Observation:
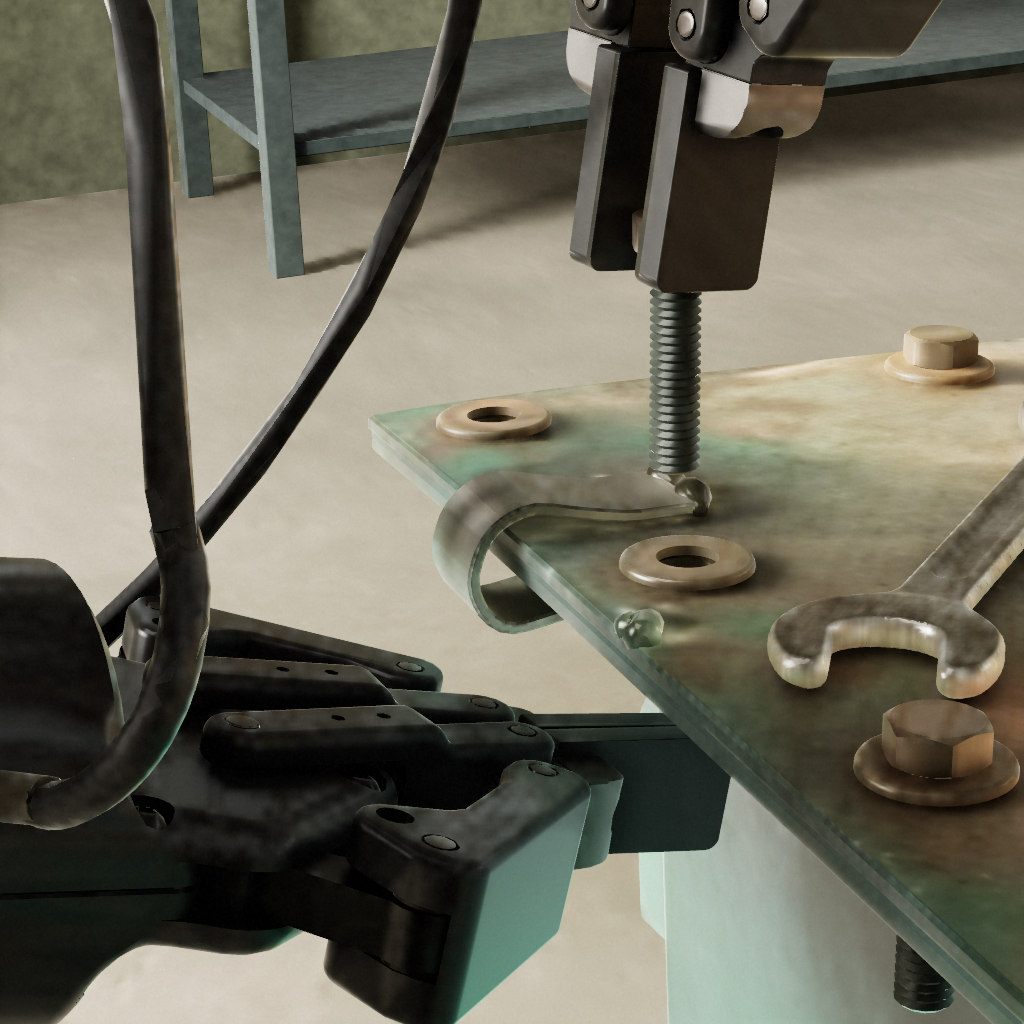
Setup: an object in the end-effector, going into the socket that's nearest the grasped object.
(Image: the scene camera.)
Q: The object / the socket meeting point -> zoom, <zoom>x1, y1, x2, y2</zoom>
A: <zoom>530, 290, 890, 650</zoom>
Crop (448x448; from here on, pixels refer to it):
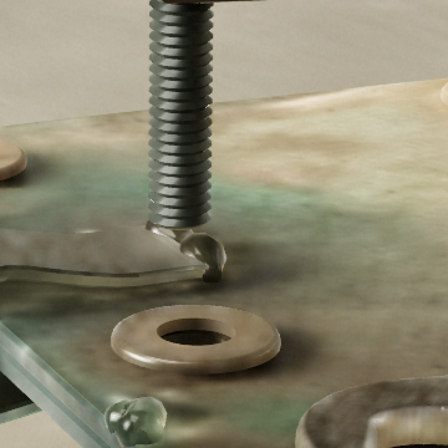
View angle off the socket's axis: 69.7°

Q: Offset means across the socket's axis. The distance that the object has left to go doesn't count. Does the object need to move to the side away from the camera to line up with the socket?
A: No

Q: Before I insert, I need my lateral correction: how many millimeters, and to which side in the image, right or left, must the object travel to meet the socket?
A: 2.6 mm, right

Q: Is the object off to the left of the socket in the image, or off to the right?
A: It's off to the left.
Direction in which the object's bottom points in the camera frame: [0.01, 0.94, 0.35]
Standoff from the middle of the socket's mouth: 13.2 mm

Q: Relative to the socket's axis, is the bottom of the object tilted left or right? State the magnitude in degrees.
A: 0.4° right
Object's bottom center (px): (179, 221)
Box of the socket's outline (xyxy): [156, 318, 235, 346]
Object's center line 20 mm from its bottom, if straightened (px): (181, 86)
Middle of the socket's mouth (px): (195, 332)
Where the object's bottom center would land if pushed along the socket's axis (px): (178, 308)
